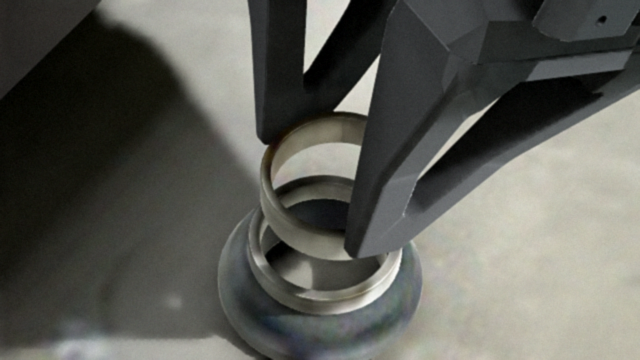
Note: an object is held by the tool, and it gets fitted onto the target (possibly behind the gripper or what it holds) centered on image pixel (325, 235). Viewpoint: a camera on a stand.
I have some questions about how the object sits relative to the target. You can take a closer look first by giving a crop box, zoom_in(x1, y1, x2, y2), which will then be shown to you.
zoom_in(160, 40, 480, 360)
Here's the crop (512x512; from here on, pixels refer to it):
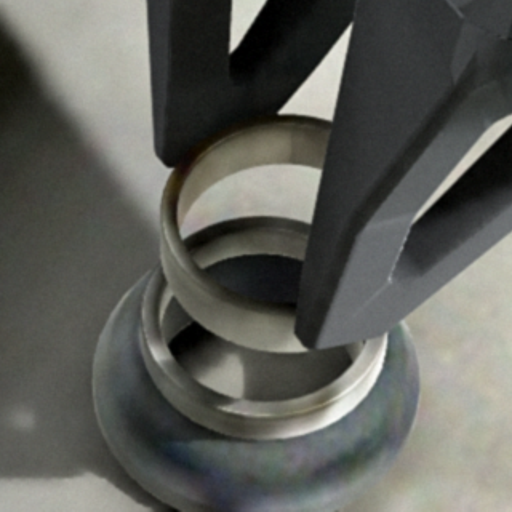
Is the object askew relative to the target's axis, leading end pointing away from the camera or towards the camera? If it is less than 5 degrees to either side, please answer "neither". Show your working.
If it were straight, the object would be seen about 37° from end-on
It's seen about 36° from end-on
Its back end leans 37 - 36 = 1° towards the camera, so its leading end points away from the camera
Final answer: neither
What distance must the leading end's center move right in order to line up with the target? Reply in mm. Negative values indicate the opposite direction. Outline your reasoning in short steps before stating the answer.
Leading end at (284, 250), target at (264, 313)
Gap along the axis ≈ 13.2 mm
Pushed straight on, it lands at (281, 305)
Its miss has a component of 17.2 px right
Scale that way ≈ 7.07 px/mm
Offset = 17.2 / 7.07 = 2.4 mm
Final answer: -2.4
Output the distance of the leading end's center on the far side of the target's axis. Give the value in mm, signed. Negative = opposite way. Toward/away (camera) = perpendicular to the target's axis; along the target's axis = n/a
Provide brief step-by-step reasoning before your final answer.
Leading end at (284, 250), target at (264, 313)
Gap along the axis ≈ 13.2 mm
Pushed straight on, it lands at (281, 305)
Its miss has a component of 8.2 px away from the camera
Scale that way ≈ 5.76 px/mm
Offset = 8.2 / 5.76 = 1.4 mm
Final answer: 1.4
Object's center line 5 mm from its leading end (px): (285, 228)
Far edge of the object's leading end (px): (289, 152)
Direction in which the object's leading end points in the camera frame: [-0.02, 0.59, 0.80]
